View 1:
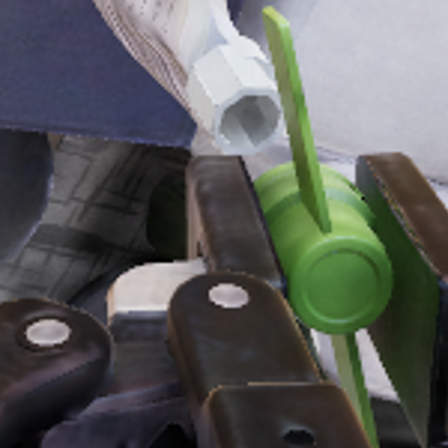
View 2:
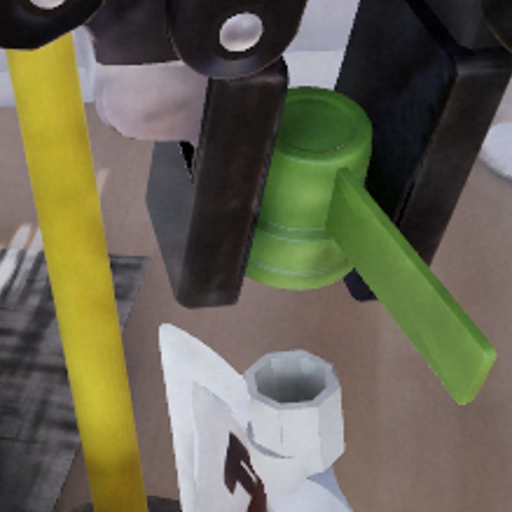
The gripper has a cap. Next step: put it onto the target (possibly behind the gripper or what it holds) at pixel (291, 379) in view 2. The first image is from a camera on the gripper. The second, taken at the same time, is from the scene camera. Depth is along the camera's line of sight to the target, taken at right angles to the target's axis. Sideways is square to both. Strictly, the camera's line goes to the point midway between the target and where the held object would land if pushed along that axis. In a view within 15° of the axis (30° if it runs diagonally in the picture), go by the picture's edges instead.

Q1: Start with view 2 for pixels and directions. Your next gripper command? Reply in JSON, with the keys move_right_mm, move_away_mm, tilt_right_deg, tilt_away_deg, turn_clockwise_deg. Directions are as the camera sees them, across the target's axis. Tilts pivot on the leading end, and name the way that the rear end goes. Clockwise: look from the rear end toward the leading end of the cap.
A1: {"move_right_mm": -1.1, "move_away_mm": -1.3, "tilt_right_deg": -10, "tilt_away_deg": 15, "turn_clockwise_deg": 0}
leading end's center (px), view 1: (297, 224)
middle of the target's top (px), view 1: (249, 121)
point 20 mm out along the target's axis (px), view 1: (299, 203)
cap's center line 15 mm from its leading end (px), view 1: (331, 270)
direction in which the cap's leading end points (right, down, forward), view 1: [-0.10, -0.24, 0.97]
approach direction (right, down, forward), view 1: [-0.22, -0.50, 0.84]
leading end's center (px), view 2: (286, 235)
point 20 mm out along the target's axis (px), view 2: (280, 261)
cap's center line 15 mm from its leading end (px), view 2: (304, 152)
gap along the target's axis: 23.2 mm
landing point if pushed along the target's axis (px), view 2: (298, 372)
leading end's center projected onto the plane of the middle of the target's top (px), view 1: (240, 128)
